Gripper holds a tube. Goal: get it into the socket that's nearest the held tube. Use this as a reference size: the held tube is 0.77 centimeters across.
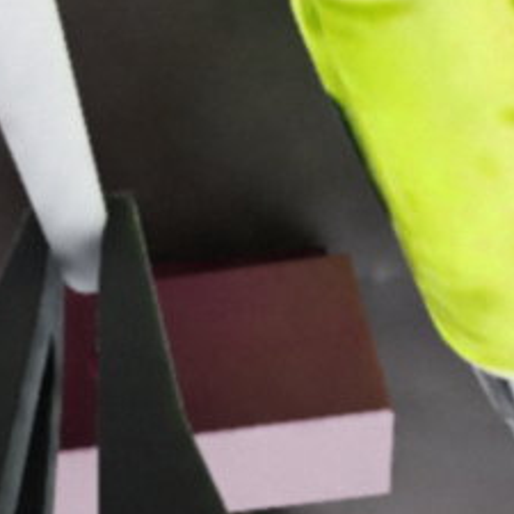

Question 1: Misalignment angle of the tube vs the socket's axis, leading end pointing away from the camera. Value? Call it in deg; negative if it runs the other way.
14
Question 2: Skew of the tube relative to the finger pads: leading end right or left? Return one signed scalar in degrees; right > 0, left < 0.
1
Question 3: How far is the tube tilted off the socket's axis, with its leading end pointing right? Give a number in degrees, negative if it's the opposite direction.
0
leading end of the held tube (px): (88, 263)
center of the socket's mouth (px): (118, 358)
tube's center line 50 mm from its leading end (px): (33, 93)
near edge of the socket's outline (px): (127, 386)
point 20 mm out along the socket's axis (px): (94, 290)
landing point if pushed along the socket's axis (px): (119, 354)
